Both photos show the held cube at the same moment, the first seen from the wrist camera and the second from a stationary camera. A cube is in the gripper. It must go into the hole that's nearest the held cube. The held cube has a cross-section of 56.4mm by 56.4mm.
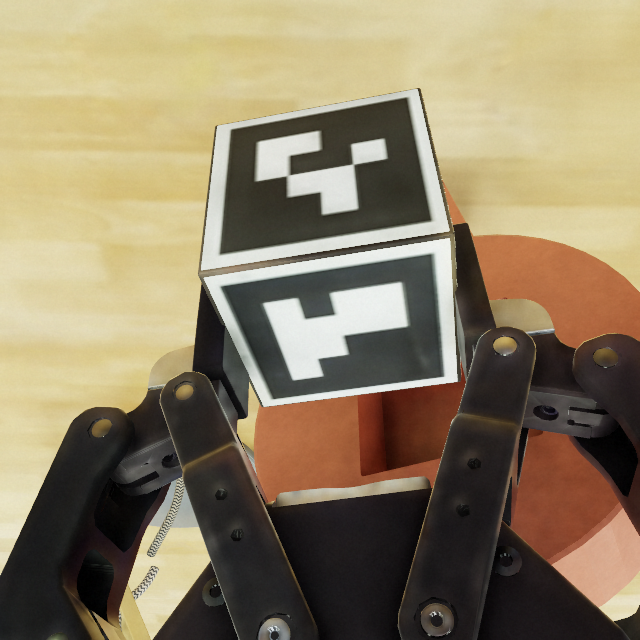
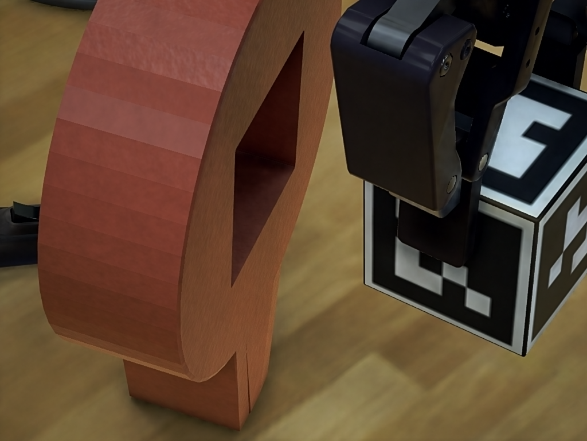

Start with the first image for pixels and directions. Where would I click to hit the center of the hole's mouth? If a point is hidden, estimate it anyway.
(437, 382)

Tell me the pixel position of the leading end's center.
(353, 318)

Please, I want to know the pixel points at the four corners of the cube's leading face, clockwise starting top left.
(265, 265), (433, 239), (462, 383), (261, 409)

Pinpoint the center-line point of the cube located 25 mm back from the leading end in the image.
(339, 261)

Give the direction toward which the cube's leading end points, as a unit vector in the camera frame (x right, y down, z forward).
[0.19, 0.62, 0.76]

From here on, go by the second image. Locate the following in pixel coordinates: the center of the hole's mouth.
(267, 159)

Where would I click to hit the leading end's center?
(410, 165)

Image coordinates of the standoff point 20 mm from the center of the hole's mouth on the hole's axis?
(329, 176)

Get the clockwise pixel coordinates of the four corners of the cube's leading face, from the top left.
(460, 43), (453, 179), (362, 285), (361, 148)

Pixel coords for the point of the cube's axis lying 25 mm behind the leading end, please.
(482, 194)

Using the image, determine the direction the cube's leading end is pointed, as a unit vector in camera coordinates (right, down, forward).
[-0.83, -0.37, 0.42]

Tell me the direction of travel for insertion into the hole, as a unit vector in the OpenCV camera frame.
[-0.94, -0.27, 0.21]

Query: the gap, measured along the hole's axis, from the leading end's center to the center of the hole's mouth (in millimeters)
41.9 mm

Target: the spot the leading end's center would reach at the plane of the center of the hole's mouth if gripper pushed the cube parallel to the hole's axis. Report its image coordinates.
(282, 129)

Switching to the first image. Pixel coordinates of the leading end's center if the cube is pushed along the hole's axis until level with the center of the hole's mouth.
(400, 395)

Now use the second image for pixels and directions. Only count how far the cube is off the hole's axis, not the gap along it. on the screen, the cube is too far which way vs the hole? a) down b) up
b

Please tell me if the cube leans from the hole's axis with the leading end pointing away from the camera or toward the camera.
Away

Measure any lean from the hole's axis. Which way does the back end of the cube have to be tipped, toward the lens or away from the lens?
Away from the lens

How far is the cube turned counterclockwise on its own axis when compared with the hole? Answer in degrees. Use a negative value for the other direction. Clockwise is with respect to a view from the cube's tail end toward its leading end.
1

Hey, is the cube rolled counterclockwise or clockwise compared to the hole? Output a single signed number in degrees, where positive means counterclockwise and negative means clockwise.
1

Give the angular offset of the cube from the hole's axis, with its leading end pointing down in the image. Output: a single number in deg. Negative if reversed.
-7

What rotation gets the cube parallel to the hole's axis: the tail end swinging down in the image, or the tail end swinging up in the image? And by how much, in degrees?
Up, 7°

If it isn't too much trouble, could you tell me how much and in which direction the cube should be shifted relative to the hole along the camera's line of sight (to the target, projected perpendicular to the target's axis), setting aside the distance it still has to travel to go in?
8.7 mm toward the camera

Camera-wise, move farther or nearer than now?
Nearer
